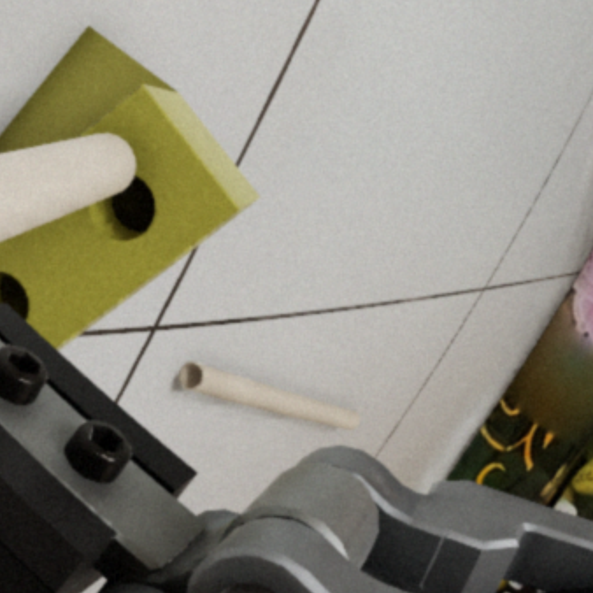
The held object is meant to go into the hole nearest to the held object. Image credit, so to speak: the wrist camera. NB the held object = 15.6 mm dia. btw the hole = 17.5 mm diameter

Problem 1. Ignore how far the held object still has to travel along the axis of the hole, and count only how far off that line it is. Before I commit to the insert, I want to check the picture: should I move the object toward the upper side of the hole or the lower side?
Move it toward the lower side in the picture.
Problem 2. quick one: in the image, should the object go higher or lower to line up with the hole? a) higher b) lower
b
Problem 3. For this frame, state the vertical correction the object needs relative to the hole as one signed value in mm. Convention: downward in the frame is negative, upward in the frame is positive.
-11 mm
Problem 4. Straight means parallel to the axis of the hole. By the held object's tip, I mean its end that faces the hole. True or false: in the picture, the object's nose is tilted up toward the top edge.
True
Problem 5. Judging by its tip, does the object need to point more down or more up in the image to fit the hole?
down
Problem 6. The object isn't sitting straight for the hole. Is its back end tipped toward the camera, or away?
Away
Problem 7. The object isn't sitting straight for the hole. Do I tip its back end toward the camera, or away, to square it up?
Toward
